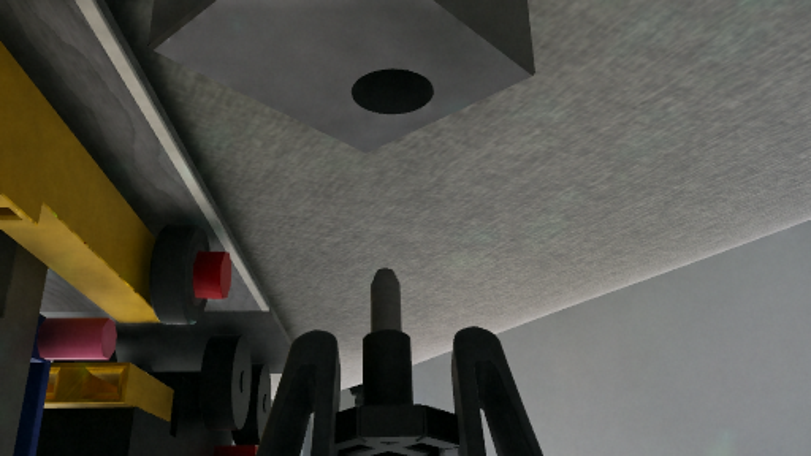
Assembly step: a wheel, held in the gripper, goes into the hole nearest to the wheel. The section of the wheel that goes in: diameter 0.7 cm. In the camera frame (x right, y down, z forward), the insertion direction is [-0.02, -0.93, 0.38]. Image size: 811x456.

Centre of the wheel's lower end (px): (385, 270)
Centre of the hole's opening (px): (392, 92)
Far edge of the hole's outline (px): (392, 114)
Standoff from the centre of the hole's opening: 26.1 mm
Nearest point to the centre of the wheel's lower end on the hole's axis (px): (395, 249)
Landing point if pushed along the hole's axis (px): (383, 122)
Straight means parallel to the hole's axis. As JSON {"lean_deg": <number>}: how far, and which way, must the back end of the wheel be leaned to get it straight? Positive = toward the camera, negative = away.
{"lean_deg": -8.2}
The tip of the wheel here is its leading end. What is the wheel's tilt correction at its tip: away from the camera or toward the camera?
The tip needs 8.2° toward the camera.
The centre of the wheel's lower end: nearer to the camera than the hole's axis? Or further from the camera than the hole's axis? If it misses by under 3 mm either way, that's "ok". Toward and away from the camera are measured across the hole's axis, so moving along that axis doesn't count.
Further
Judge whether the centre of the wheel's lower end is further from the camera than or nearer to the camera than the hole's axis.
Further
